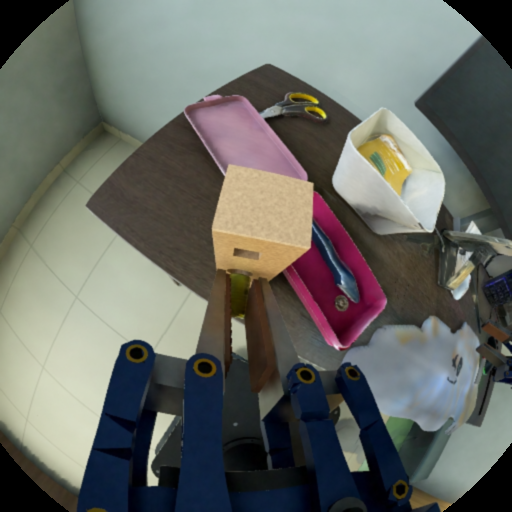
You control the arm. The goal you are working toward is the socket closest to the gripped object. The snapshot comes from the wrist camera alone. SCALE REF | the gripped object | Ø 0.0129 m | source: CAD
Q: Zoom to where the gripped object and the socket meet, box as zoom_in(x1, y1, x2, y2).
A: zoom_in(190, 220, 290, 320)
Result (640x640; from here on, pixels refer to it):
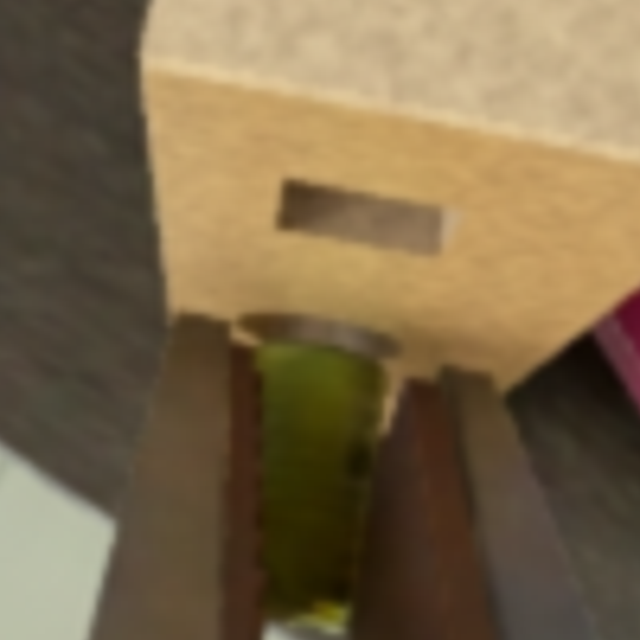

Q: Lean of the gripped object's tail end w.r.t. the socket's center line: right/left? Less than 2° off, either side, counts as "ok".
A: ok

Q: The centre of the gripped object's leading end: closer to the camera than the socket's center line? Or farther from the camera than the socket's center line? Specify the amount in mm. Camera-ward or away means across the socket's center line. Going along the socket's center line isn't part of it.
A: Can't tell exactly from this view: somewhere between 6 mm closer and 6 mm farther. I'd look again from closer, or from another side.

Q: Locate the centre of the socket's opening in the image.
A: [320, 337]

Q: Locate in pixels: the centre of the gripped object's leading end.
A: [318, 356]

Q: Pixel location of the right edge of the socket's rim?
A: [407, 351]

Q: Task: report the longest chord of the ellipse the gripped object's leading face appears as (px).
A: 148

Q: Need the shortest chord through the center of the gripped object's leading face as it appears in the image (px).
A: 31

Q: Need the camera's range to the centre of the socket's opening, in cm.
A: 12.2 cm

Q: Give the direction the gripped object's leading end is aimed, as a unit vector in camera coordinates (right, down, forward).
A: [0.14, -0.94, 0.30]

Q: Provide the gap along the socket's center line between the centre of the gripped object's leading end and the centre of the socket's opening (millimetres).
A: 2

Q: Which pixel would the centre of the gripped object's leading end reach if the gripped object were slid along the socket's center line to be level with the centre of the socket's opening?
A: [322, 332]

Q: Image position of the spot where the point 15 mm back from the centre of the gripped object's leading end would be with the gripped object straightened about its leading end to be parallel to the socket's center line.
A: [289, 529]
